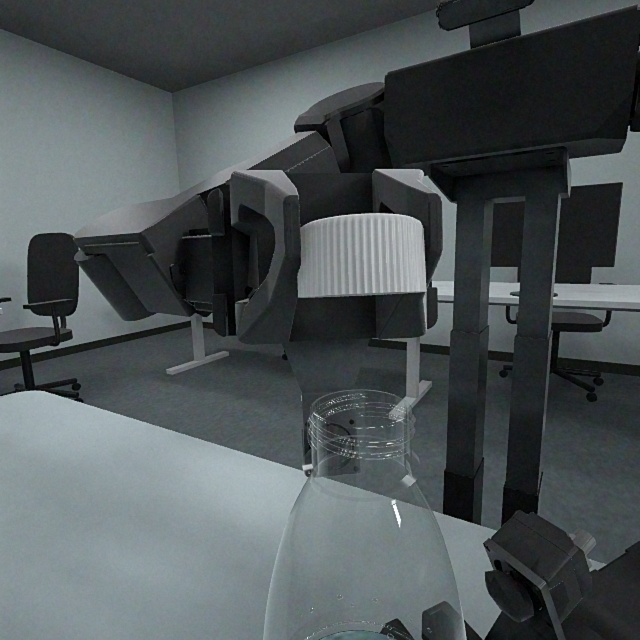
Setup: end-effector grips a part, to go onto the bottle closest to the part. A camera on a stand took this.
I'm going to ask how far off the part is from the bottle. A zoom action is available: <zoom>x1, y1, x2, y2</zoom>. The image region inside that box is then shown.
<zoom>220, 170, 540, 490</zoom>
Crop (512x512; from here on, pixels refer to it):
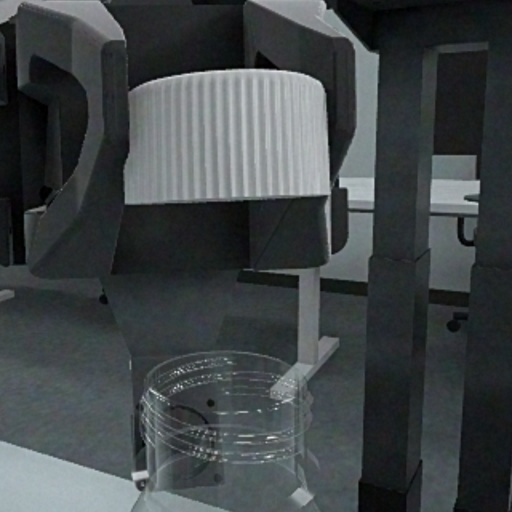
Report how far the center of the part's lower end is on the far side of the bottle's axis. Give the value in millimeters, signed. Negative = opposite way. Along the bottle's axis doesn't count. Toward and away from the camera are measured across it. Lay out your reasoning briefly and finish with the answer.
Lower end at [226, 199], bottle at [225, 377]
Gap along the axis ≈ 30.5 mm
Pushed straight on, it lands at [227, 383]
Its miss has a component of 6.2 px closer to the camera
Scale that way ≈ 2.36 px/mm
Offset = 6.2 / 2.36 = 2.6 mm
Answer: -2.6
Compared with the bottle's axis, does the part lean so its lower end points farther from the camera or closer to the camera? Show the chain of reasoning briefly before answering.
If it were straight, the part would be seen about 83° from end-on
It's seen about 91° from end-on
Its upper end leans 91 - 83 = 8° farther from the camera, so its lower end points closer to the camera
Answer: closer
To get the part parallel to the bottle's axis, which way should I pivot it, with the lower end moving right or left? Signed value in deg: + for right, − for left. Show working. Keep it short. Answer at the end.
Lower end at [226, 199]
10 mm back along its center line: [223, 135]
If it were straight, that would be at [225, 134]
The difference has a component of 2.1 px left
At about 6.5 px/mm, that's 2.1 / 6.5 = 0.3 mm
Its upper end leans asin(0.3 / 10) = 2° that way, so its lower end points right
Answer: -2
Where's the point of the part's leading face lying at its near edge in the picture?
[225, 197]
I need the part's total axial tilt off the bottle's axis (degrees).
8 degrees
